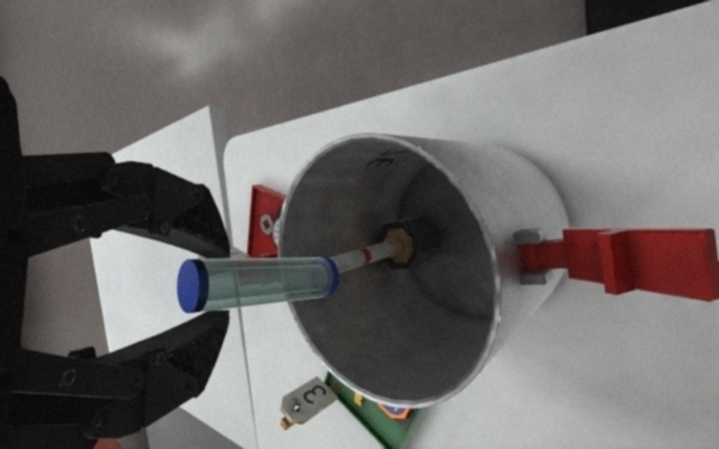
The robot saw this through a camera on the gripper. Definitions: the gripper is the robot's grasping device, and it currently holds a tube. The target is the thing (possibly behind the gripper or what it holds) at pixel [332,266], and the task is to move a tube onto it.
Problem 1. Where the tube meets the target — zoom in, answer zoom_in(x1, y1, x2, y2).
zoom_in(250, 230, 350, 330)
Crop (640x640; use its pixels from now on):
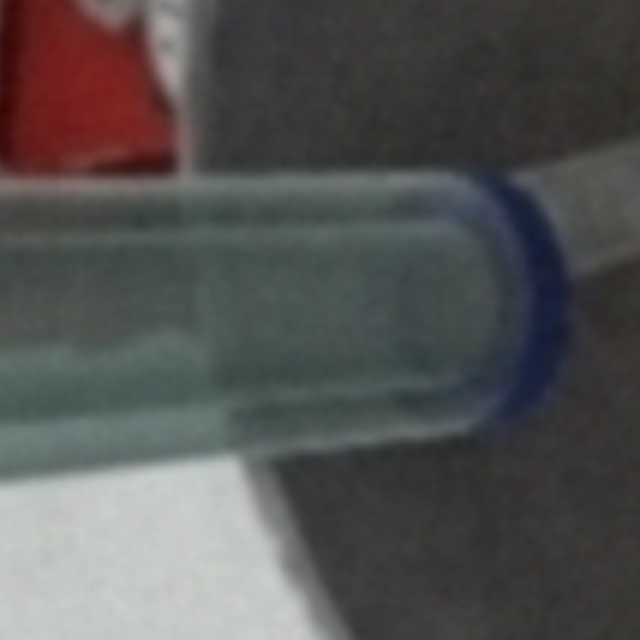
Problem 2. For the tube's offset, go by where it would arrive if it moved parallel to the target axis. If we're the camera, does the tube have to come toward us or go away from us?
toward us
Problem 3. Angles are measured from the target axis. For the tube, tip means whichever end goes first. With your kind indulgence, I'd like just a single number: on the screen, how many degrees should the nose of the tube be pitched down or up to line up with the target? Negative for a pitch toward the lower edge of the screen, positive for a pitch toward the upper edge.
+11°
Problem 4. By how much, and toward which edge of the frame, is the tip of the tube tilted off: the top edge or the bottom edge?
11° toward the bottom edge
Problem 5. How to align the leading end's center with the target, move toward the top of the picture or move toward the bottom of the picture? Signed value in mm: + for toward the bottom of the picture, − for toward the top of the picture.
-6
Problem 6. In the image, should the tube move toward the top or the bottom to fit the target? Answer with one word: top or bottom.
top
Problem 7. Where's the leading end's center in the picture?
(484, 299)
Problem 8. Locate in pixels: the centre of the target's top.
(526, 230)
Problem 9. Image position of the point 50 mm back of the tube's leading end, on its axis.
(93, 325)
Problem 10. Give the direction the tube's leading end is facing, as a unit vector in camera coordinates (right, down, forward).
[0.68, 0.06, 0.73]
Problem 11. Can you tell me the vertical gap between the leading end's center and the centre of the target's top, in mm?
7 mm
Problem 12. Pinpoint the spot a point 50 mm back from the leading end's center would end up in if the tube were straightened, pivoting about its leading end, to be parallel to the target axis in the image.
(110, 426)
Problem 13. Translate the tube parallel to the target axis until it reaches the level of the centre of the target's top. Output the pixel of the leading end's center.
(527, 285)
